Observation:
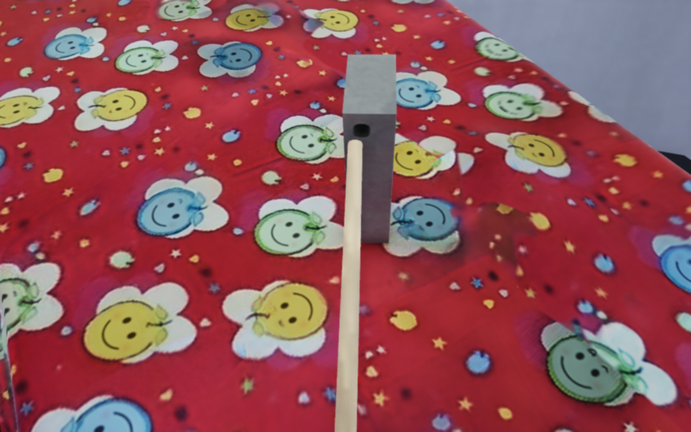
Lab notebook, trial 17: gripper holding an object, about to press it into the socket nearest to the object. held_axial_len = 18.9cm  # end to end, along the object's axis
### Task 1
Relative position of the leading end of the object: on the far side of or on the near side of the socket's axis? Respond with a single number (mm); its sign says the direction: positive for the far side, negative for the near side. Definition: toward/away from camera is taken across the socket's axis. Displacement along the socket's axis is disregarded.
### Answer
-2.9
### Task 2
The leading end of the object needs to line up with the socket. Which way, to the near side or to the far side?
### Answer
far side
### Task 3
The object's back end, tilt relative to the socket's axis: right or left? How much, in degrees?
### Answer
right, 1°
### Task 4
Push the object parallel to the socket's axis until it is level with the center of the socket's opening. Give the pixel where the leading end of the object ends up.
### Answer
(356, 123)
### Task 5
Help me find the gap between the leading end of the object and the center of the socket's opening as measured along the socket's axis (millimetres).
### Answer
10.1 mm
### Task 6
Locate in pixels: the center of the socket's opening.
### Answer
(361, 130)
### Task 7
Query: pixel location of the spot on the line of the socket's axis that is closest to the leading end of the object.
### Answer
(360, 151)
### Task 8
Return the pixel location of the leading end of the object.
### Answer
(355, 144)
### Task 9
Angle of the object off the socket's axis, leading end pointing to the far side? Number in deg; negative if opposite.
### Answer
1
